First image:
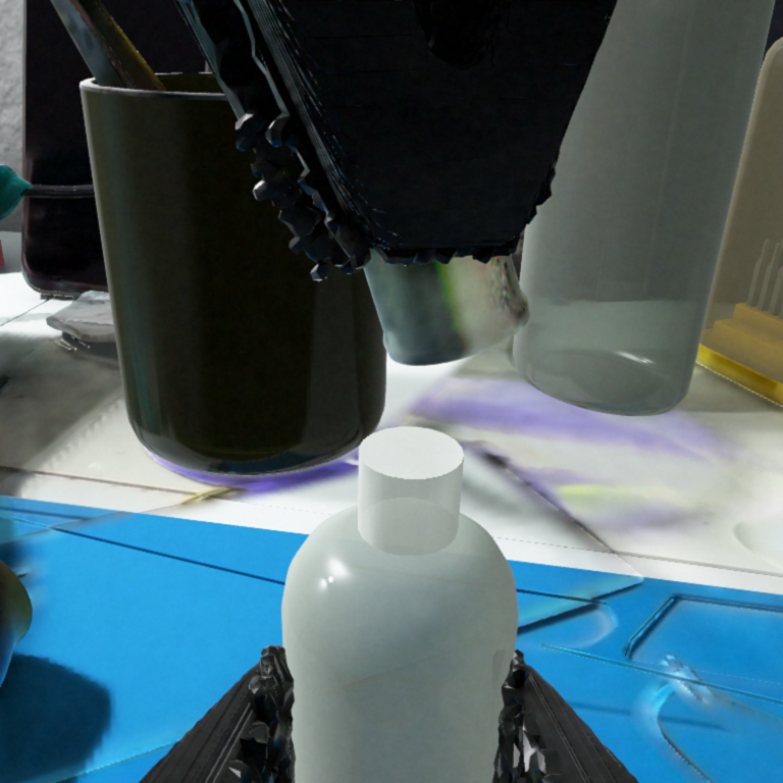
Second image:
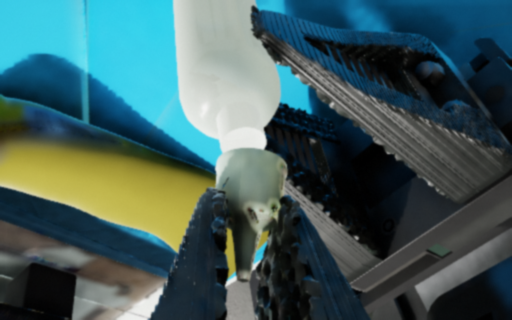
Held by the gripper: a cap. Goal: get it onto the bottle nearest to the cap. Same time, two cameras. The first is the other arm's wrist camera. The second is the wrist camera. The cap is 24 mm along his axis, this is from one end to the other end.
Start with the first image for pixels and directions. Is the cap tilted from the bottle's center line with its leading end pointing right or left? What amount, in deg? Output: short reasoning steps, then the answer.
Leading end at (458, 331)
10 mm back along its center line: (429, 236)
If it were straight, that would be at (464, 232)
The difference has a component of 34.8 px left
At about 10.58 px/mm, that's 34.8 / 10.58 = 3.3 mm
Its tail end leans asin(3.3 / 10) = 19° that way, so its leading end points right
Answer: 19 degrees right

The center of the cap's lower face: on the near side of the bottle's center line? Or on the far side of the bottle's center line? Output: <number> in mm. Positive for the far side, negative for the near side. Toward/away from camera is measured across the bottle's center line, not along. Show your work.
The first image: leading end at (458, 331), bottle at (411, 451)
The second image: leading end at (251, 166), bottle at (243, 144)
Let g be the gap along the axis, d the offset away from the first image's camera, and s the offset to the right in the first image
s ≈ 4.1 mm
In the first image it looks 12.1 mm out along the axis: 0.87 g + 0.49 d - 0.01 s = 12.1
In the second image it looks 4.7 mm out along the axis: 0.71 g - 0.53 d - 0.46 s = 4.7
Solving: g = 11.9 mm, d = 3.6 mm
Answer: 3.6
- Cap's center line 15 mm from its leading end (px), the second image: (246, 234)
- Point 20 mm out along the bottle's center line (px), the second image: (257, 212)
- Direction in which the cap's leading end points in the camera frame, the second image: [0.07, -0.87, 0.49]
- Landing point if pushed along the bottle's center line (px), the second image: (243, 127)
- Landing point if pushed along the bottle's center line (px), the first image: (451, 437)

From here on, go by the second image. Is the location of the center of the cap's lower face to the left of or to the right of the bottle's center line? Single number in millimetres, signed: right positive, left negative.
0.8

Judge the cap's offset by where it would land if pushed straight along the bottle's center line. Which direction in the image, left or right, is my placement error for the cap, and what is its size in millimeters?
Right, 0.8 mm
